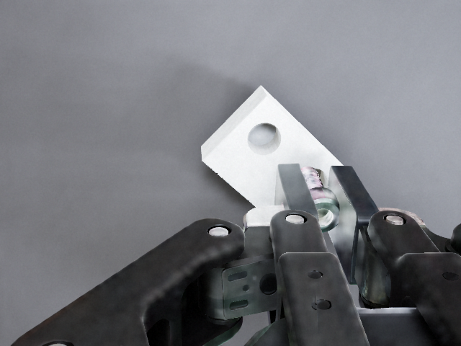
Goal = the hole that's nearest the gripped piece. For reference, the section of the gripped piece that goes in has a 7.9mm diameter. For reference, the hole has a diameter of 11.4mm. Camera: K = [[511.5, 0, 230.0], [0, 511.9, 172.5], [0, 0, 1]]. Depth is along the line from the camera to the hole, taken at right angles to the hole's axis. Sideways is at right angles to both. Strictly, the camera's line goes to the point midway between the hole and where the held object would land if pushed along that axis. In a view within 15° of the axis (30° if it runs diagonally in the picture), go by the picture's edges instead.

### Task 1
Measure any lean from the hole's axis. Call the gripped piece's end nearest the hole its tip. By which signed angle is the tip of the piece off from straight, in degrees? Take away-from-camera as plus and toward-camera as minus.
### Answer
-7°
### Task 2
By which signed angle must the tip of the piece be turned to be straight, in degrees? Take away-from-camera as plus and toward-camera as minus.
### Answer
+7°
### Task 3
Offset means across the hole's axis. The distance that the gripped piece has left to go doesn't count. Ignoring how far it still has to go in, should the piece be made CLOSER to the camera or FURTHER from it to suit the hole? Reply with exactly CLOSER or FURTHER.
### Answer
FURTHER
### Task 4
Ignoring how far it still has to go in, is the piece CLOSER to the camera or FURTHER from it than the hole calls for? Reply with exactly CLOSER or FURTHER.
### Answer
CLOSER
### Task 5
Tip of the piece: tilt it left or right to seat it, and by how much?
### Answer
Left by 5°
